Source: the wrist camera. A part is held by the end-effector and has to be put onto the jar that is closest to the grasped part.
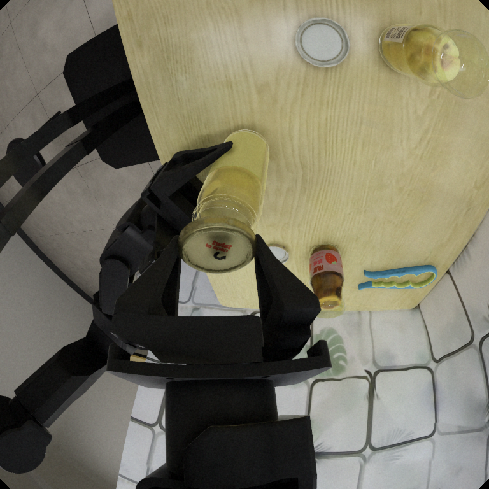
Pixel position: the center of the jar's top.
(222,230)

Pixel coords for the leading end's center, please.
(217,243)

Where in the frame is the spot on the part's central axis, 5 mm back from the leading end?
(217,249)

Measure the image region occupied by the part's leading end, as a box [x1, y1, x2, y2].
[178, 214, 256, 266]

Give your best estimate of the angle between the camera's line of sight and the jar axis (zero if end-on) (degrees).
48°

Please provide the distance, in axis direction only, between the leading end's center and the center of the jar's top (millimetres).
16.3 mm

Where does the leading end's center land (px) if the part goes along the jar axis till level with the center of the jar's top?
(221,227)

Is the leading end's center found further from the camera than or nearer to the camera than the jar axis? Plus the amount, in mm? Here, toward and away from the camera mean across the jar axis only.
Nearer, 2.3 mm

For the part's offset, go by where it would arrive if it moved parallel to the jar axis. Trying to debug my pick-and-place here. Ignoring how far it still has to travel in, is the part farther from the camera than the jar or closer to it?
Closer

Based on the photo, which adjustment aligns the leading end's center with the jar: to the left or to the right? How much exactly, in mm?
Right, 1.1 mm

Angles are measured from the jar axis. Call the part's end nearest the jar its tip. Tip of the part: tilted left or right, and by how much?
Left by 11°
